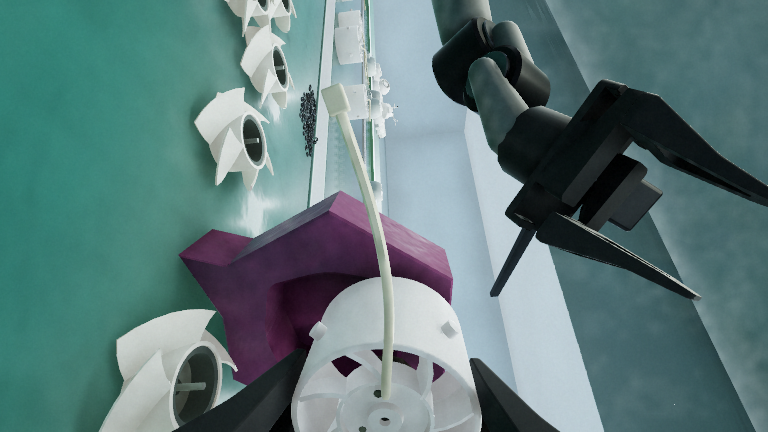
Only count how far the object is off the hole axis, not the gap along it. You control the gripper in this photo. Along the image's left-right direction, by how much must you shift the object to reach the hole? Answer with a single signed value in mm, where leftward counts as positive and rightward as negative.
+20.1 mm
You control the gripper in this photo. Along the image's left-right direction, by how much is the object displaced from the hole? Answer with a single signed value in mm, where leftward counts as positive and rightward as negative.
-20.1 mm
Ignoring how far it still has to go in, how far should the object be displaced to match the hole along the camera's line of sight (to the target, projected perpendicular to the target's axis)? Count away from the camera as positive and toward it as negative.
+5.4 mm
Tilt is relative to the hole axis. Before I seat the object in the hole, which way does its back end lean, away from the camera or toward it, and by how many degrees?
Toward the camera, by 2 degrees.
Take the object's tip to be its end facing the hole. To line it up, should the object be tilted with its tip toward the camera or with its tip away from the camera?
Tilt it 2° with its tip toward the camera.
